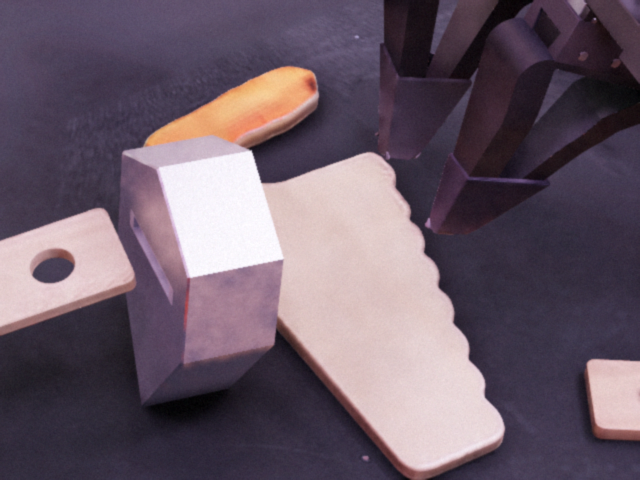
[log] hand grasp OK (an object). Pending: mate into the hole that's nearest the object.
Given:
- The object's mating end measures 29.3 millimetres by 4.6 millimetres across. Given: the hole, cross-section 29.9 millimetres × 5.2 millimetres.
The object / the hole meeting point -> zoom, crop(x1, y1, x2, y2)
crop(0, 130, 240, 370)
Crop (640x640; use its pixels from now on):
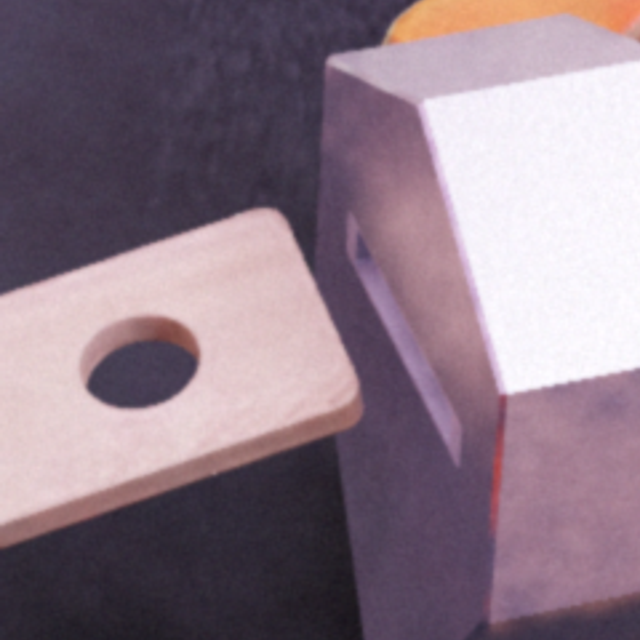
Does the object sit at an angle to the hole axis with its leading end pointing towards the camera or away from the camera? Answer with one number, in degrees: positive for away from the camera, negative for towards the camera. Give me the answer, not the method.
-9
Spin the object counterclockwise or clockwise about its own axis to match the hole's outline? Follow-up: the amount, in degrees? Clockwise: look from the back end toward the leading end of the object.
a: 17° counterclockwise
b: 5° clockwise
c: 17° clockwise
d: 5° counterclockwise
d
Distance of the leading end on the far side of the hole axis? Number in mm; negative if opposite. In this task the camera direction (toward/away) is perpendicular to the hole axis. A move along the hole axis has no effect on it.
6
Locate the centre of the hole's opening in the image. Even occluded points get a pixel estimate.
[403, 337]
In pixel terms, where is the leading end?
[324, 310]
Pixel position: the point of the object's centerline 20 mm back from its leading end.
[143, 372]
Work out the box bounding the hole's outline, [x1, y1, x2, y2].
[355, 228, 452, 449]
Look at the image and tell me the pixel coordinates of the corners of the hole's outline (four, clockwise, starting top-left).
[357, 228], [452, 412], [449, 449], [355, 265]
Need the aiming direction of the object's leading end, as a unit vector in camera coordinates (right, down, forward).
[0.93, -0.32, 0.19]
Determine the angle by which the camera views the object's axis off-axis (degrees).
83
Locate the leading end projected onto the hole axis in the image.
[347, 348]
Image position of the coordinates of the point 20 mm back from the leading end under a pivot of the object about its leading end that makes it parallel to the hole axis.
[141, 345]
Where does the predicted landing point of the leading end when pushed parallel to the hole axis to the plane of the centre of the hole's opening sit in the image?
[379, 299]
